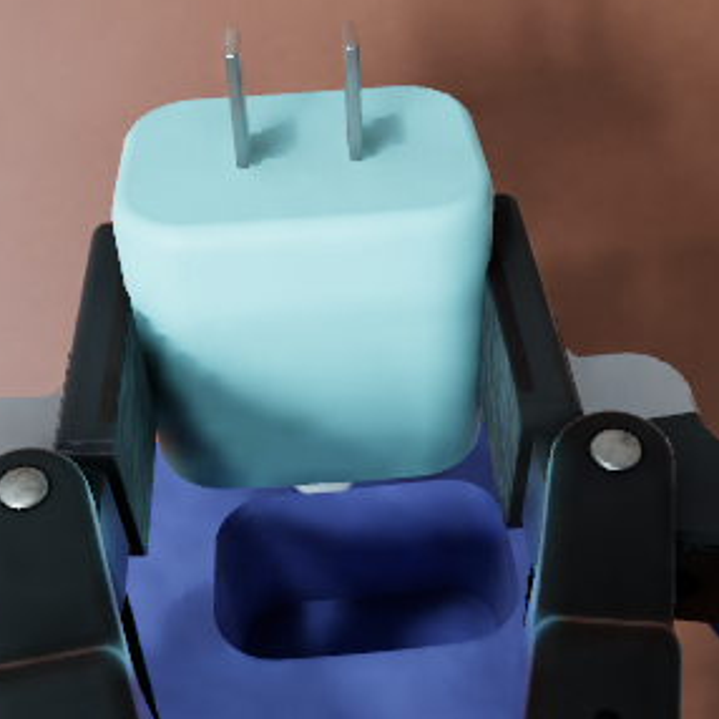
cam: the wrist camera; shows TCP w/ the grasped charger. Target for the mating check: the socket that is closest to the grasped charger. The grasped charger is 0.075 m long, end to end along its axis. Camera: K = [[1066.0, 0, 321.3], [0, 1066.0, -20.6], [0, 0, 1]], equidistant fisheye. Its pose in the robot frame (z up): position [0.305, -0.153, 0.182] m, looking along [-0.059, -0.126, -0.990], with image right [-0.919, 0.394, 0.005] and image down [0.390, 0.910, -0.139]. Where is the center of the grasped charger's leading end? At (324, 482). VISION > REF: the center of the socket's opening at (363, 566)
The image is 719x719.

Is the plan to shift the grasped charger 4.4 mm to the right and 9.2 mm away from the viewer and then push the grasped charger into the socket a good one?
Not yet. That move goes the wrong way. Move the grasped charger 4.4 mm to the right and 9.2 mm toward the viewer. Then slide it straight in.
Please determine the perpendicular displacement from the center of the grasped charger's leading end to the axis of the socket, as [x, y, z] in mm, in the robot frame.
[-2.8, 6.1, 7.7]
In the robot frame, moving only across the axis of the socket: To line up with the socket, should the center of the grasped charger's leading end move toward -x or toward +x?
-x
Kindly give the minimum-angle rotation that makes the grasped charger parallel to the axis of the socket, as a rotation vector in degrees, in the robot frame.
[0, 1, 1]
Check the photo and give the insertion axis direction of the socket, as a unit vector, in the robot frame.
[0.26, 0.80, -0.54]
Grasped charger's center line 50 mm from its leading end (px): (304, 218)
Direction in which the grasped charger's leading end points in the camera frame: [0.05, 0.91, 0.41]
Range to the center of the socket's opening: 16.5 cm
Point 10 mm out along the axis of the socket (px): (360, 528)
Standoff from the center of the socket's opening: 10.2 mm
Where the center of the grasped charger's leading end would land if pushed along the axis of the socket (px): (328, 521)
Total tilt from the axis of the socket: 1 degree
